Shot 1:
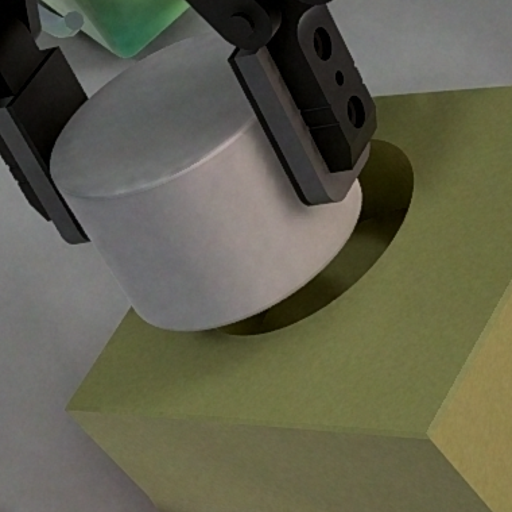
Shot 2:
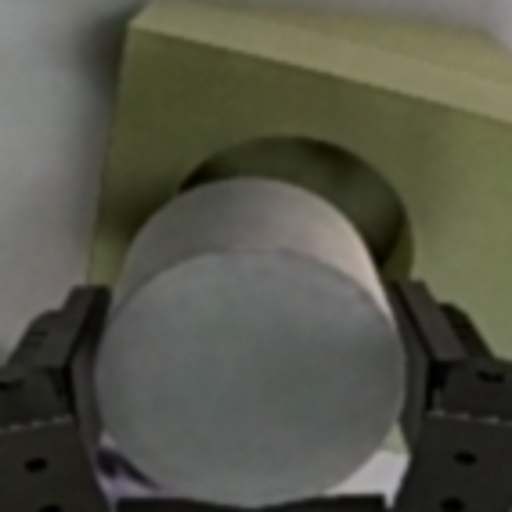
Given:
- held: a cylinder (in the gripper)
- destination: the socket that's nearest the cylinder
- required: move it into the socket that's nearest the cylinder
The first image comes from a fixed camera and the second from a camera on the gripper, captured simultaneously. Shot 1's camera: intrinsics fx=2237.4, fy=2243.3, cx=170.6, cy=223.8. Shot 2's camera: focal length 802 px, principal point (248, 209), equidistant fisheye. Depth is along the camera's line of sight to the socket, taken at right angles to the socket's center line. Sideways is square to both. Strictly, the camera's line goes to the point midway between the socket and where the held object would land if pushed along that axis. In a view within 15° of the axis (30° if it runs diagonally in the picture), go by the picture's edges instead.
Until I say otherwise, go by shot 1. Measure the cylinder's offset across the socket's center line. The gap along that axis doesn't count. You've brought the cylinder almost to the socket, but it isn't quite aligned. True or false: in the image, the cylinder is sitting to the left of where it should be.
True

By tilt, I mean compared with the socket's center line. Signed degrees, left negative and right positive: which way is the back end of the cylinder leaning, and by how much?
+9°
